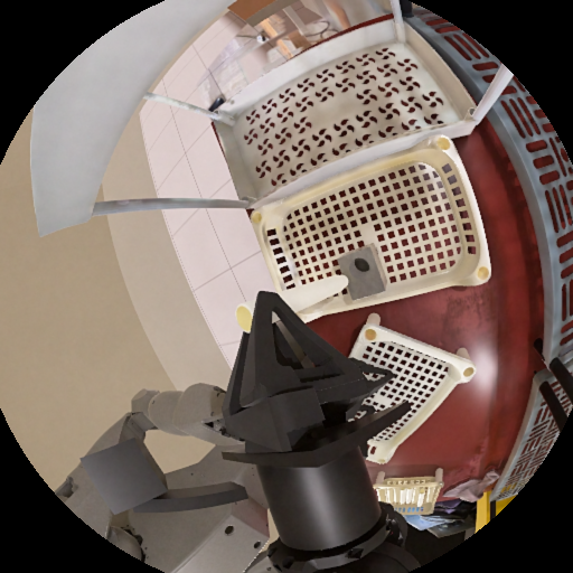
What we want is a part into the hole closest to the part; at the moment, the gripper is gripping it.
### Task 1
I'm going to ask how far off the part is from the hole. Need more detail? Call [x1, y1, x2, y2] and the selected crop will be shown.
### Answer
[290, 230, 410, 350]
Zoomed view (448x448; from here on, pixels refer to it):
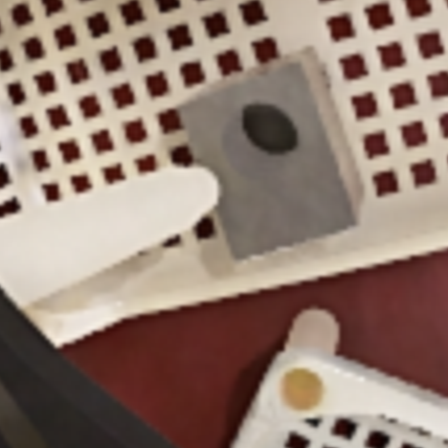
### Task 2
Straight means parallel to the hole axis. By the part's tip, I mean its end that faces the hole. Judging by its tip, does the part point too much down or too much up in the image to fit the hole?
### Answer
down
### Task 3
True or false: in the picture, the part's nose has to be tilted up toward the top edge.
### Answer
True
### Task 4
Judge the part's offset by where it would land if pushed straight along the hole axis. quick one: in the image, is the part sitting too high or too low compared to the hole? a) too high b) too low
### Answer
b
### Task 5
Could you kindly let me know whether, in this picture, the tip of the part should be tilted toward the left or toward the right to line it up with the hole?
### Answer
The tip should be tilted toward the left.
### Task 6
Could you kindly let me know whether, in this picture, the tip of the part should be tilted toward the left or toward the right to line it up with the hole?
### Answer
The tip should be tilted toward the left.
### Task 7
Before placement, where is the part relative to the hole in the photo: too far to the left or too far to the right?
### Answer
It's too far to the left.
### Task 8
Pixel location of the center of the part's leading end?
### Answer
(197, 189)
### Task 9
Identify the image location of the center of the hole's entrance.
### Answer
(259, 142)
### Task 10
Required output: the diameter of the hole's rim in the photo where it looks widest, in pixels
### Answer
79 px
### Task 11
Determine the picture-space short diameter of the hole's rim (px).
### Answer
76 px
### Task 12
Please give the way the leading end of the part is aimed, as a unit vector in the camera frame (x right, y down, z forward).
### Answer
[0.64, -0.19, 0.74]
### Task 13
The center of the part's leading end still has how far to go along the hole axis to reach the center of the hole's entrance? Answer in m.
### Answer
Can't tell exactly when looking along the axis: roughly 0.000 to 0.027 m. A side view would help.
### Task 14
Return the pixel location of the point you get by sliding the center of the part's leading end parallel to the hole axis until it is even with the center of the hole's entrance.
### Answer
(208, 176)
